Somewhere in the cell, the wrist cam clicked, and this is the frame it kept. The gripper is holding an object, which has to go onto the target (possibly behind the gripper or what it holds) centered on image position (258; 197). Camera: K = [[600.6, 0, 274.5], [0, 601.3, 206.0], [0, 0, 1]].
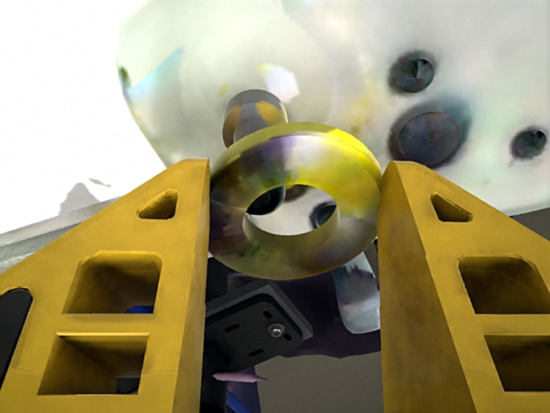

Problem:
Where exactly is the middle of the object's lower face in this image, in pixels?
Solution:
(288, 200)
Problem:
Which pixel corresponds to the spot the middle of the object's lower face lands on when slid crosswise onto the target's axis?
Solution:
(258, 209)
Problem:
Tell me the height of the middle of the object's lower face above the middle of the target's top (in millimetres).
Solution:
4.1 mm
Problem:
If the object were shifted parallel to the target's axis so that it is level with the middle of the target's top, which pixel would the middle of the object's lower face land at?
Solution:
(287, 187)
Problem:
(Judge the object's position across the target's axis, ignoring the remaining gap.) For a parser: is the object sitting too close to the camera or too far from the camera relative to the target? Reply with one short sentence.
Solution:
It is too close to the camera.
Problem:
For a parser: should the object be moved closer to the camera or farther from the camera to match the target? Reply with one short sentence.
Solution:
It should be moved farther from the camera.
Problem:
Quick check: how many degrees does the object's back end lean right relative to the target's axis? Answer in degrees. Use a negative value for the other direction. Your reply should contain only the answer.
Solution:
-1
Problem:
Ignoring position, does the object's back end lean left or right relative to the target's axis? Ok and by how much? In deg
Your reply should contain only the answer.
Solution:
Left, 1°
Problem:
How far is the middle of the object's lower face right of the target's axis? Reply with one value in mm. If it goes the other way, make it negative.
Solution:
5.8
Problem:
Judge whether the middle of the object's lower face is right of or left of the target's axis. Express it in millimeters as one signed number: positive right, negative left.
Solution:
5.8
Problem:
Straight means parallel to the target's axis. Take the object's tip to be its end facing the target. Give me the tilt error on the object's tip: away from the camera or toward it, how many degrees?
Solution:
Toward the camera, 5°
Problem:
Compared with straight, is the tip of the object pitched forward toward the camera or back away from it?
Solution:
The tip is pitched forward toward the camera.
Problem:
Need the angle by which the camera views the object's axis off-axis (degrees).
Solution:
42°
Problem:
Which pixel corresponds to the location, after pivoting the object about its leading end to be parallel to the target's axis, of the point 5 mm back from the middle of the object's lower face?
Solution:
(290, 217)
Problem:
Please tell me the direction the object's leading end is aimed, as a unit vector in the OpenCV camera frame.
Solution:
[-0.03, -0.68, 0.74]
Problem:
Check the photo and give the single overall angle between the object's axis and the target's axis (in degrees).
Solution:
5°
